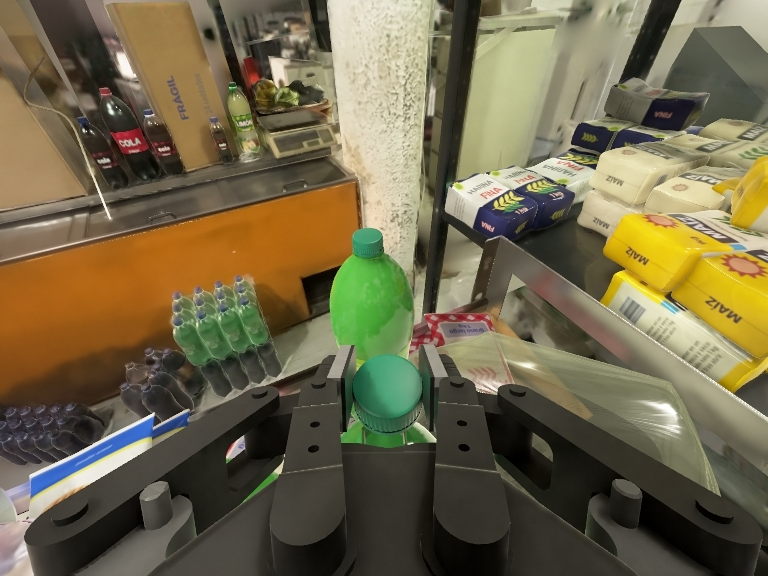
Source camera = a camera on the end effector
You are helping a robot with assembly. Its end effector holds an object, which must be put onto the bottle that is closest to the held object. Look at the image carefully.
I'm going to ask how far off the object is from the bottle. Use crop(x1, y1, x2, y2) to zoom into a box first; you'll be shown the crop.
crop(330, 330, 480, 480)
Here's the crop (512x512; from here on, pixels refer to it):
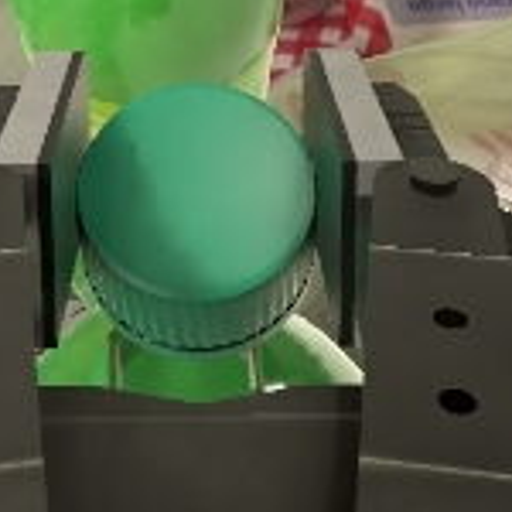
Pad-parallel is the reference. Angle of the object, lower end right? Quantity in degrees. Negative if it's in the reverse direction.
1
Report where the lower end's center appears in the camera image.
[198, 241]
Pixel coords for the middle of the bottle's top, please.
[184, 361]
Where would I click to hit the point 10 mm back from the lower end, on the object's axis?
[197, 205]
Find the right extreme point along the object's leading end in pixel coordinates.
[313, 235]
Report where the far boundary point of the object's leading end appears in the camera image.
[192, 138]
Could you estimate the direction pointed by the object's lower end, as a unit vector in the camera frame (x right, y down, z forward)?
[0.02, 0.71, 0.71]
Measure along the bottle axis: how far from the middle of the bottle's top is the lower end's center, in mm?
35.9 mm
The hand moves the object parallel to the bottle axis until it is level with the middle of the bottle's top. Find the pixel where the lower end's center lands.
[201, 359]
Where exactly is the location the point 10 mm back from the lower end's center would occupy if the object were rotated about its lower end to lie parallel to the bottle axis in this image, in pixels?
[196, 201]
